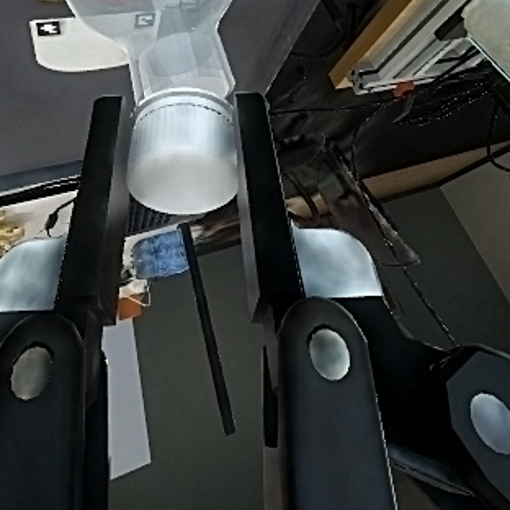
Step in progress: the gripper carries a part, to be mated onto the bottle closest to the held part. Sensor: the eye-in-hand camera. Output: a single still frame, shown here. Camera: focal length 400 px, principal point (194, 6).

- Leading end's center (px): (184, 124)
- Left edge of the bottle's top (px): (147, 110)
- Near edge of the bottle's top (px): (184, 79)
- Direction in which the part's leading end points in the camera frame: [-0.01, -0.57, 0.82]
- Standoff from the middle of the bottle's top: 6.5 mm
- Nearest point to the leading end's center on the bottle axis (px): (195, 122)
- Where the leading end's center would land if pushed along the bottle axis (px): (178, 101)
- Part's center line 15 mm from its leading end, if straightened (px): (200, 186)
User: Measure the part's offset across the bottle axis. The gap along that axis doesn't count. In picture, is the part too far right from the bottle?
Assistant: No
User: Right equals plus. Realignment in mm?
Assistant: 2.8 mm
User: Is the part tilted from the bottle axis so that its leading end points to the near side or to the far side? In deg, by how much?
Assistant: Far side, 19 degrees
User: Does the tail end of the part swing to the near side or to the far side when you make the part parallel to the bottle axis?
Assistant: Far side
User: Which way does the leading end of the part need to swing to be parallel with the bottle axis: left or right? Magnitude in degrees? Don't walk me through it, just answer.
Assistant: Left, 12 degrees
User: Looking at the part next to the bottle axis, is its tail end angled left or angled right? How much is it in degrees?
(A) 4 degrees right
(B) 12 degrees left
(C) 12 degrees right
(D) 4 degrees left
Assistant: B
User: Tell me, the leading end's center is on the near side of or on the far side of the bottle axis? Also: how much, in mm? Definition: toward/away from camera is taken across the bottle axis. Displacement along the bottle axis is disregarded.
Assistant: Near side, 0.5 mm
